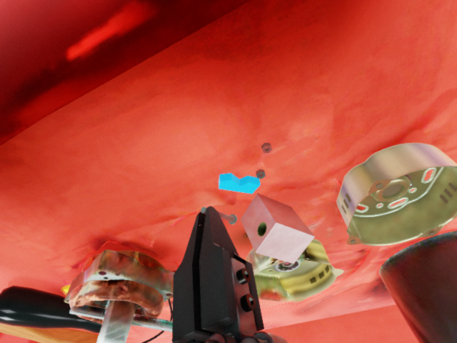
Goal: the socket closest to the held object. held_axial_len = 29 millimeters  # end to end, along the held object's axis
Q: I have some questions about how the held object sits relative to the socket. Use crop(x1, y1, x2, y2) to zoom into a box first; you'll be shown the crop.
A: crop(170, 160, 280, 270)
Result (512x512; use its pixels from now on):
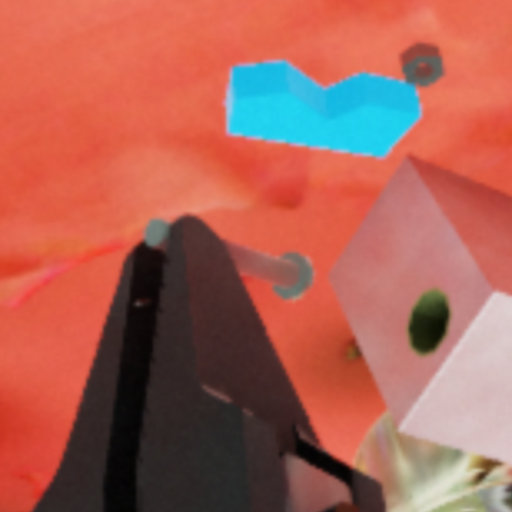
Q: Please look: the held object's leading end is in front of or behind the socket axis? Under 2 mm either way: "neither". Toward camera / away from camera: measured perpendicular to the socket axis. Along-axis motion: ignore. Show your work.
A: Leading end at (300, 278), socket at (428, 322)
Gap along the axis ≈ 23.5 mm
Pushed straight in, it lands at (440, 326)
Its miss has a component of 12.7 px toward the viewer
Scale that way ≈ 4.25 px/mm
Offset = 12.7 / 4.25 = 3.0 mm
So: In front
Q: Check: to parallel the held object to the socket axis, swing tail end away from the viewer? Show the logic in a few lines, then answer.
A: If it were straight, the held object would be seen about 61° from end-on
It's seen about 37° from end-on
Its tail end leans 61 - 37 = 24° toward the viewer, so its leading end points away from the viewer
So: Yes
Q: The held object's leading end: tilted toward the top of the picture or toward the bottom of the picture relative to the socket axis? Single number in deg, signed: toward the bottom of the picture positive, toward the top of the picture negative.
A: -1
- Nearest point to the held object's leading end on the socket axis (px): (289, 275)
